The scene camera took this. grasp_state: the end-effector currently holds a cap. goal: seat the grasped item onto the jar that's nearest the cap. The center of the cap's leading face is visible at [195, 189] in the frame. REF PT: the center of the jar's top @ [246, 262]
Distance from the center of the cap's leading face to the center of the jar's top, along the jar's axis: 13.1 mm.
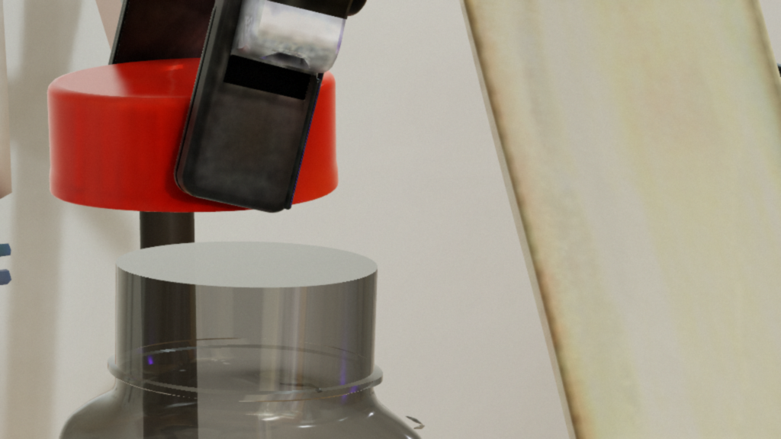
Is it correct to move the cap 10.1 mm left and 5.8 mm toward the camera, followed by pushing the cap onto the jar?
No. That move goes the wrong way. Swing the cap's upper end 3 deg right, pivoting on its leading end. Shift the cap 10.1 mm right and 5.8 mm toward the camera. Then push it straight on.
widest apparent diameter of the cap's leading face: 288 px
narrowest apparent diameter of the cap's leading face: 51 px
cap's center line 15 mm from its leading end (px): [192, 113]
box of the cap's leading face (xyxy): [50, 164, 338, 217]
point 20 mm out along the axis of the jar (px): [248, 159]
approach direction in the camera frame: [-0.02, 0.99, 0.15]
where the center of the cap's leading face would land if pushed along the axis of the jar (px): [194, 256]
